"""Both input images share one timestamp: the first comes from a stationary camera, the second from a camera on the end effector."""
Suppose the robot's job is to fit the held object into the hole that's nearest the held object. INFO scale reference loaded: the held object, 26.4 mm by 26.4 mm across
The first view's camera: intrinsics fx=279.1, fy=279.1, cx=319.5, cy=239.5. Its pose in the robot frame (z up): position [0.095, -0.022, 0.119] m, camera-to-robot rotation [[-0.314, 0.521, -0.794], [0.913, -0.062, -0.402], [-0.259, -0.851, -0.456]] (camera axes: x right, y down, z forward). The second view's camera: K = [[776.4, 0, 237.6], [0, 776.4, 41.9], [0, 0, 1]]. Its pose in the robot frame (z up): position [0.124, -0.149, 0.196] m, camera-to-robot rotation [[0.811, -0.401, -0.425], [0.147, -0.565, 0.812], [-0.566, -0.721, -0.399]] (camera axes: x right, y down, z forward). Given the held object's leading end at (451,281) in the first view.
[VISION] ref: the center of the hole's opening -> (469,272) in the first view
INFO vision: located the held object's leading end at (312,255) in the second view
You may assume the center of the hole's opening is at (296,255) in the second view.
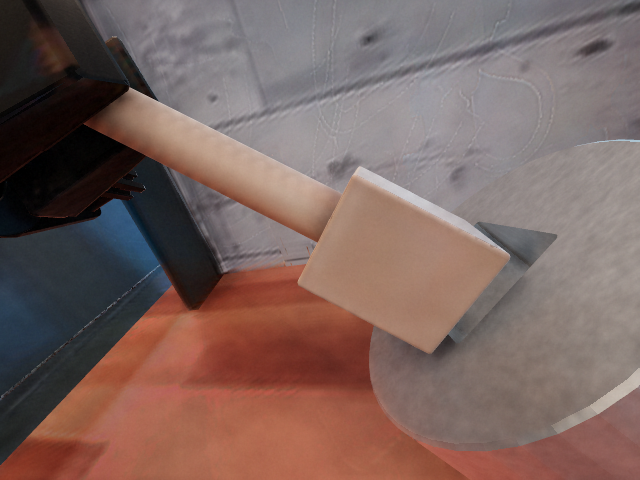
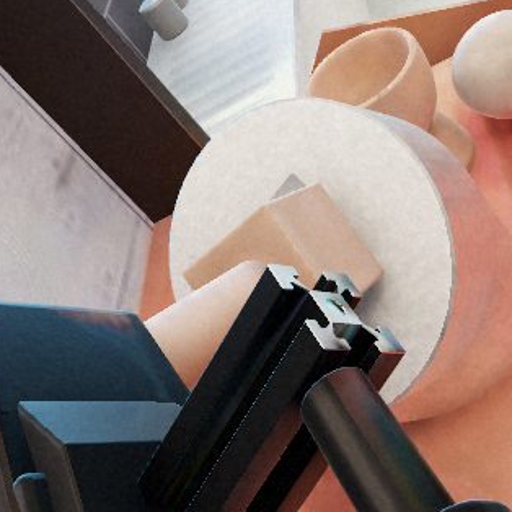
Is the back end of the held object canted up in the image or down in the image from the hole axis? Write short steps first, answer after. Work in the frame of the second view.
Leading end at (312,255)
50 mm back along its center line: (218,317)
If it were straight, that would be at (196,269)
The difference has a component of 50.2 px down in the image
At about 5.53 px/mm, that's 50.2 / 5.53 = 9.1 mm
Its back end leans asin(9.1 / 50) = 10° that way, so its leading end points up in the image
Final answer: Down

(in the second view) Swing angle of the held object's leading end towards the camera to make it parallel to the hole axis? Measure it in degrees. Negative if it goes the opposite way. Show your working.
Leading end at (312,255)
50 mm back along its center line: (218,317)
If it were straight, that would be at (196,269)
The difference has a component of 13.8 px towards the camera
At about 4.37 px/mm, that's 13.8 / 4.37 = 3.2 mm
Its back end leans asin(3.2 / 50) = 4° that way, so its leading end points away from the camera
Final answer: +4

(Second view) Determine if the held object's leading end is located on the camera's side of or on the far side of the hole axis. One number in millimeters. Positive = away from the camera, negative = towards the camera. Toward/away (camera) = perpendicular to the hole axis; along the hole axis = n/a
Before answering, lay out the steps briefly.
The second view: leading end at (312,255), hole at (296,255)
The first view: leading end at (451,281), hole at (469,272)
Let g be the gap along the axis, d the offset away from the second view's camera, and s the offset downward in the second view
s ≈ 0.5 mm
In the second view it looks -4.0 mm out along the axis: 0.46 g + 0.89 d = -4.0
In the first view it looks 1.4 mm out along the axis: 0.86 g + 0.42 d + 0.28 s = 1.4
Solving: g = 4.9 mm, d = -7.0 mm
Final answer: -7.0

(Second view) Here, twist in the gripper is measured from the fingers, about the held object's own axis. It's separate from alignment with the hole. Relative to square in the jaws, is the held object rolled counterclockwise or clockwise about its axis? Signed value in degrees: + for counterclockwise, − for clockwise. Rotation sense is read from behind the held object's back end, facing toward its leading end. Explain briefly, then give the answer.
Across its leading end, its midline runs from (280,211) to (345,301)
Square in the fingers, that would run from (270,222) to (356,290)
So it's rolled about 18° clockwise
Final answer: -18

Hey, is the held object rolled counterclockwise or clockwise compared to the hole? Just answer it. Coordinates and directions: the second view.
Clockwise
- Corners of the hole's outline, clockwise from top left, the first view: (478,221), (560,234), (457,345), (413,295)
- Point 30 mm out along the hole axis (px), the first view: (379,200)
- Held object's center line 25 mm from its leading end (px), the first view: (359,233)
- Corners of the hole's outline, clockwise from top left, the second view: (292,171), (374,254), (300,343), (226,256)
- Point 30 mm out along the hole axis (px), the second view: (234,262)
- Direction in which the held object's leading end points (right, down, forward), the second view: [0.44, 0.01, 0.90]
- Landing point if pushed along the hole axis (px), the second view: (321,254)
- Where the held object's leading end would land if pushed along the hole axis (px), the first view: (466,293)
